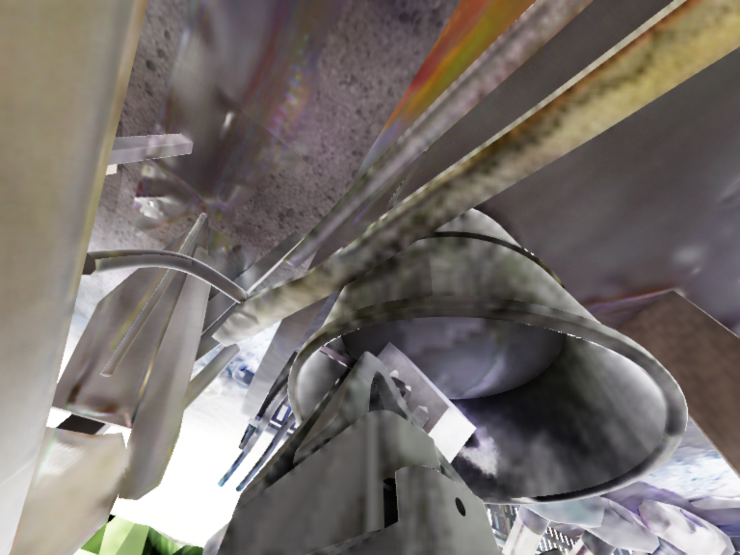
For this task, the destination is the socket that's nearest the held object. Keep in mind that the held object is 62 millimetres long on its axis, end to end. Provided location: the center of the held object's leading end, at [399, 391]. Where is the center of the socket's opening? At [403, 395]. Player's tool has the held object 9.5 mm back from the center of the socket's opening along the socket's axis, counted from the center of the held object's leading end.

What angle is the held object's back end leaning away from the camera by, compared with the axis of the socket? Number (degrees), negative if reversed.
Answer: -5
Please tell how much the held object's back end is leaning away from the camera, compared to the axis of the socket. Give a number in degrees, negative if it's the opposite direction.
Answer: -5
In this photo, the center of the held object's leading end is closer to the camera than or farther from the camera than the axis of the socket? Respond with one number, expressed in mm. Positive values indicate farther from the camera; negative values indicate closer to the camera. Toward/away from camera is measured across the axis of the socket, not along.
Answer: -8.0
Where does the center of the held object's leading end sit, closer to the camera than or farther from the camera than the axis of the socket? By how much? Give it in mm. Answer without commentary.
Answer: closer, 8.0 mm
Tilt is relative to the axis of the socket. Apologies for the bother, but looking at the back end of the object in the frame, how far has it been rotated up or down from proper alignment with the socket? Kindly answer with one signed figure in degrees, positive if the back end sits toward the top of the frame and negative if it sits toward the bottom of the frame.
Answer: -6°
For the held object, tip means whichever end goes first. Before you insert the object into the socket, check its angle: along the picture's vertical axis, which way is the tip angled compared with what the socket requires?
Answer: Up
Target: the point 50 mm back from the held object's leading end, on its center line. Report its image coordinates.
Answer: [334, 353]
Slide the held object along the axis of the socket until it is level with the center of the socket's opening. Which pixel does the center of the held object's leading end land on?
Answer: [410, 399]
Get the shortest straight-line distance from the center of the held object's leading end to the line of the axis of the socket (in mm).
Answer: 8.0 mm
